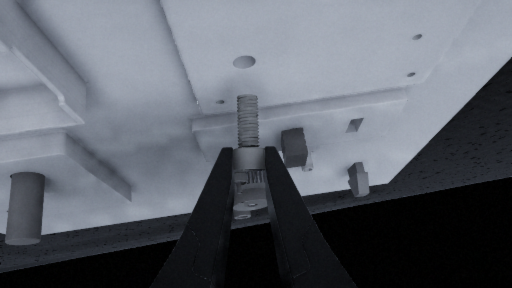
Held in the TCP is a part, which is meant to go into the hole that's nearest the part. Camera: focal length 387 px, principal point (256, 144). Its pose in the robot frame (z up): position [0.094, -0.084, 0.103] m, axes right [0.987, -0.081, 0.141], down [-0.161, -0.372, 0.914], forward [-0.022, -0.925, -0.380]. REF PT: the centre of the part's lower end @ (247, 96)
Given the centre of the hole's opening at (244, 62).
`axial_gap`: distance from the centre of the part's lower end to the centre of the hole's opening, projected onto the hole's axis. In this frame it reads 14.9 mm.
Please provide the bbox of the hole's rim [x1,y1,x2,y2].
[233, 55, 255, 69]
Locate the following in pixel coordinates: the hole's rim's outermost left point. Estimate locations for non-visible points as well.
(233, 64)
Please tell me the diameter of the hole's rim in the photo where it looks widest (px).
22 px
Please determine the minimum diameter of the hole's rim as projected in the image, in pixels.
13 px
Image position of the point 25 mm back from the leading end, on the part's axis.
(249, 161)
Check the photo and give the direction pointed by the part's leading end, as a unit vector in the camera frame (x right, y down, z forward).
[-0.03, -0.99, 0.13]
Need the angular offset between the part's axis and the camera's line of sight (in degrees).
76°
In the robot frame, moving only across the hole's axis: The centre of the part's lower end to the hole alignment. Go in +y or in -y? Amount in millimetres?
+y, 0.9 mm
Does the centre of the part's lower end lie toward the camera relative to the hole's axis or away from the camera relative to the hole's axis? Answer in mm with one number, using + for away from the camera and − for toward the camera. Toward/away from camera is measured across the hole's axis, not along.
0.9
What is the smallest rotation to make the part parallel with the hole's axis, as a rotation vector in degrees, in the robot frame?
[-15, 7, 0]
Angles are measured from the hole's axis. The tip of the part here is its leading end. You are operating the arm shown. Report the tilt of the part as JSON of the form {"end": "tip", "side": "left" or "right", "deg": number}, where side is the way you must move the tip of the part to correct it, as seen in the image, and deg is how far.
{"end": "tip", "side": "left", "deg": 7}
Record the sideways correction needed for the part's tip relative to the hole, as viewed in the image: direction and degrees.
Left, 7°
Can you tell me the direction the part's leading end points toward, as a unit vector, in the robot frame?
[0.13, 0.25, -0.96]
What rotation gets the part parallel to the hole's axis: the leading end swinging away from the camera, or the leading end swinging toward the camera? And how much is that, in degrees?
away, 15°
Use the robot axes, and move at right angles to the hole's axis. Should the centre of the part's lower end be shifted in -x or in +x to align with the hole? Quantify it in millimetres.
+x, 0.8 mm
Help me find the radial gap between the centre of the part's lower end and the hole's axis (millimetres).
1.2 mm
